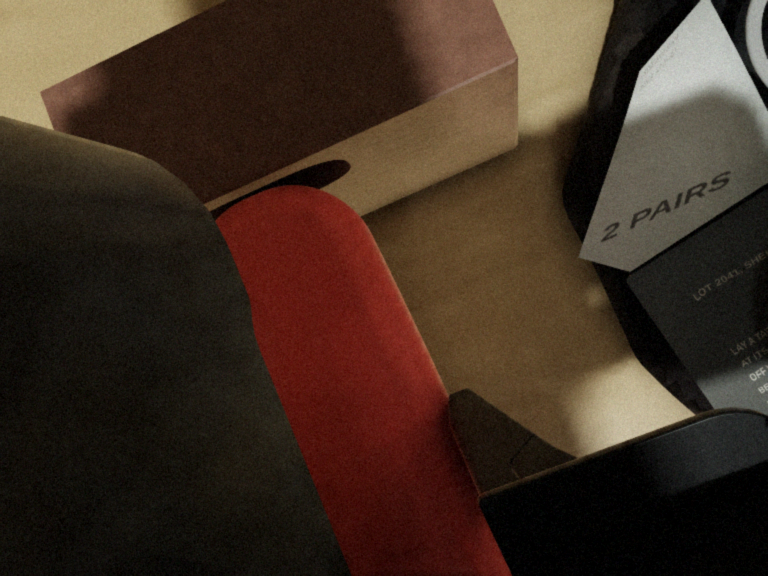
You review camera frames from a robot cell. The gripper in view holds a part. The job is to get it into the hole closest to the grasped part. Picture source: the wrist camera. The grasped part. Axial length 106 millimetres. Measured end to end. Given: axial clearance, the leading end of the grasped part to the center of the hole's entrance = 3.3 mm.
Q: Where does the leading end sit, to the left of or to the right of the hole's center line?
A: Left

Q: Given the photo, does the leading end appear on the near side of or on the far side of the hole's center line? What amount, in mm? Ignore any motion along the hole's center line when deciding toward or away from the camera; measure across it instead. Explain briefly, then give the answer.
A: Leading end at (261, 197), hole at (270, 198)
Gap along the axis ≈ 3.3 mm
Pushed straight in, it lands at (255, 182)
Its miss has a component of 20.5 px to the near side
Scale that way ≈ 1.28 px/mm
Offset = 20.5 / 1.28 = 16.0 mm
Final answer: 16.0 mm to the near side

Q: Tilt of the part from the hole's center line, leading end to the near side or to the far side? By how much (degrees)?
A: 3° to the far side

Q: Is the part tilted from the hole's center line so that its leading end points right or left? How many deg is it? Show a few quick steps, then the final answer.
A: Leading end at (261, 197)
50 mm back along its center line: (352, 443)
If it were straight, that would be at (359, 440)
The difference has a component of 7.6 px left
At about 5.41 px/mm, that's 7.6 / 5.41 = 1.4 mm
Its tail end leans asin(1.4 / 50) = 2° that way, so its leading end points right
Final answer: 2° right

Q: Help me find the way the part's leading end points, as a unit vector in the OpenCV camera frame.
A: [-0.36, -0.92, 0.15]

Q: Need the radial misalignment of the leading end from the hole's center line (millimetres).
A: 16.1
